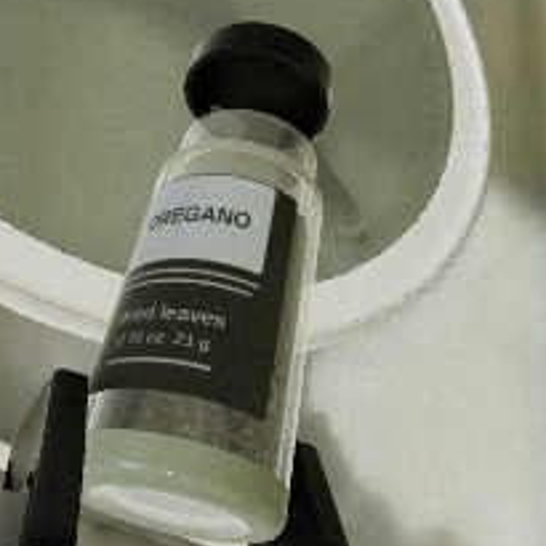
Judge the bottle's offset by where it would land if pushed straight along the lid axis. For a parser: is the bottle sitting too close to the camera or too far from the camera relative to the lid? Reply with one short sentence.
It is too close to the camera.
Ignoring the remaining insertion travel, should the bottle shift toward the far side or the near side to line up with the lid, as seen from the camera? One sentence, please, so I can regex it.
It should shift toward the far side.
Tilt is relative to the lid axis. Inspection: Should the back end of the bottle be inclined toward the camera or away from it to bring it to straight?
The back end should be inclined 2° away from the camera.
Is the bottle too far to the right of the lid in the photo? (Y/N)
Y
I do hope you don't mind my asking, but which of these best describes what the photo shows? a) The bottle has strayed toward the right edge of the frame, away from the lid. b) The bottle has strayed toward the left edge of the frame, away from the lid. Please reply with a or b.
a
